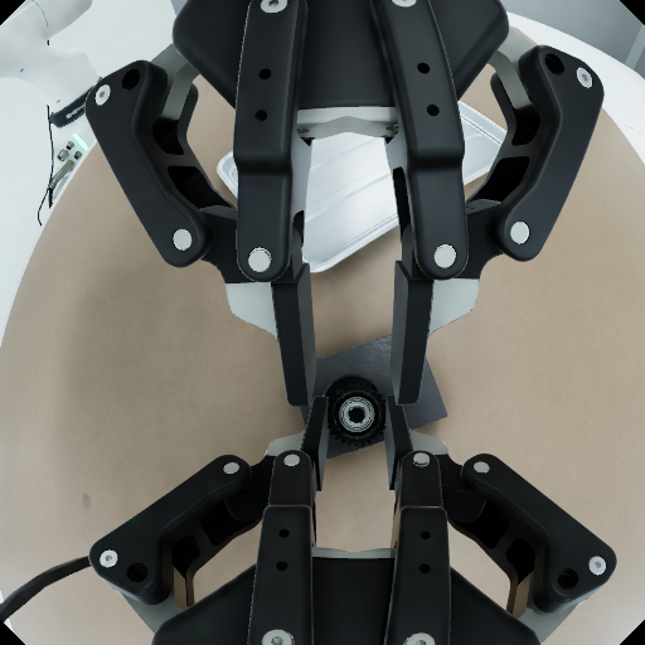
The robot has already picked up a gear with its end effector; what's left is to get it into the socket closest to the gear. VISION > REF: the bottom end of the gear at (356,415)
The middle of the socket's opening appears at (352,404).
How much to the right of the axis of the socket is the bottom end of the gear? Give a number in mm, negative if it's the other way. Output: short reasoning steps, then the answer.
Bottom at (356,415), socket at (352,404)
Gap along the axis ≈ 0.9 mm
Pushed straight in, it lands at (356,415)
Its miss has a component of 3.9 px to the right
Scale that way ≈ 2.1 px/mm
Offset = 3.9 / 2.1 = 1.9 mm
So: 1.9
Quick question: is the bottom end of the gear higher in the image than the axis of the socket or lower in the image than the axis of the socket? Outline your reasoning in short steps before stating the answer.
Bottom at (356,415), socket at (352,404)
Gap along the axis ≈ 0.9 mm
Pushed straight in, it lands at (356,415)
Its miss has a component of 11.1 px toward the bottom of the picture
Scale that way ≈ 2.07 px/mm
Offset = 11.1 / 2.07 = 5.4 mm
So: Lower
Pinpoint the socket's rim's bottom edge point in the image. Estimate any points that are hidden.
(353,435)
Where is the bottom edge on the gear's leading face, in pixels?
(357,445)
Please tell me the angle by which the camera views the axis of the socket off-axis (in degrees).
4°
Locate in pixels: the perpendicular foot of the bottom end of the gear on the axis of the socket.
(352,404)
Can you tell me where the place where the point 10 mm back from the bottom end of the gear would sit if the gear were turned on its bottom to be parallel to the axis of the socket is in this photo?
(357,414)
